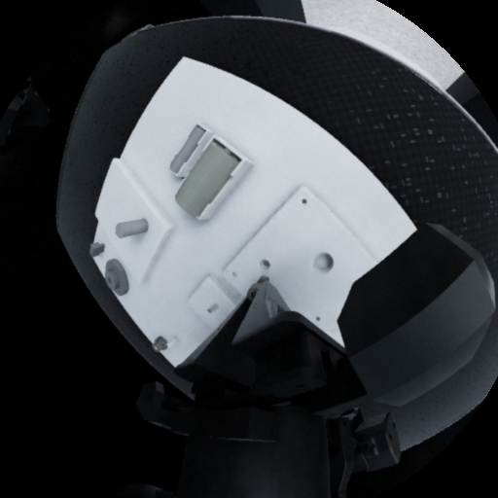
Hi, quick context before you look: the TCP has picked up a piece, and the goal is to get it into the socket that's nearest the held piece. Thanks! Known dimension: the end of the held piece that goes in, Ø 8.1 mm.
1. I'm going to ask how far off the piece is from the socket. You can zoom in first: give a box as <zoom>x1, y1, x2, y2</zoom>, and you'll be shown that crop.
<zoom>210, 220, 310, 320</zoom>
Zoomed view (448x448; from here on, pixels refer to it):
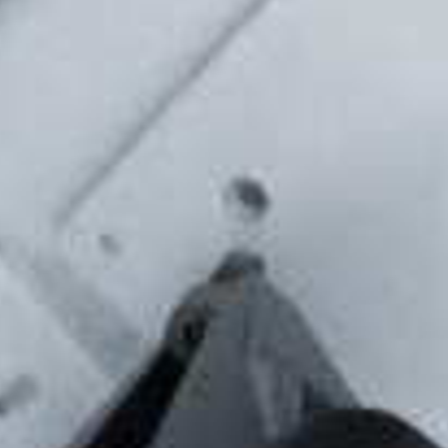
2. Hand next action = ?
Tilt the piece's tail end 3.7° left, pivoting on its leading end. Move the piece 2.8 mm left and 9.4 mm toward the top of the picture. Then slide it straight in.
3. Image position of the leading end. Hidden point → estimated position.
(243, 266)
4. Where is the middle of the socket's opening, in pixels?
(244, 201)
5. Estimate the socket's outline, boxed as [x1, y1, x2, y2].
[222, 179, 266, 223]
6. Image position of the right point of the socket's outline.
(267, 204)
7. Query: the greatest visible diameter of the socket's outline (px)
46 px
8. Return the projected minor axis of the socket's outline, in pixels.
42 px
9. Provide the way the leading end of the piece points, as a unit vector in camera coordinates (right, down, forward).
[0.29, -0.26, 0.92]
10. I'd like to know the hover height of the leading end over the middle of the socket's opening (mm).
9.5 mm
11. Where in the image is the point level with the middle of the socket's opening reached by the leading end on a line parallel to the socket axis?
(256, 248)
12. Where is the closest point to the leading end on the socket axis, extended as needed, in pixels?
(230, 217)
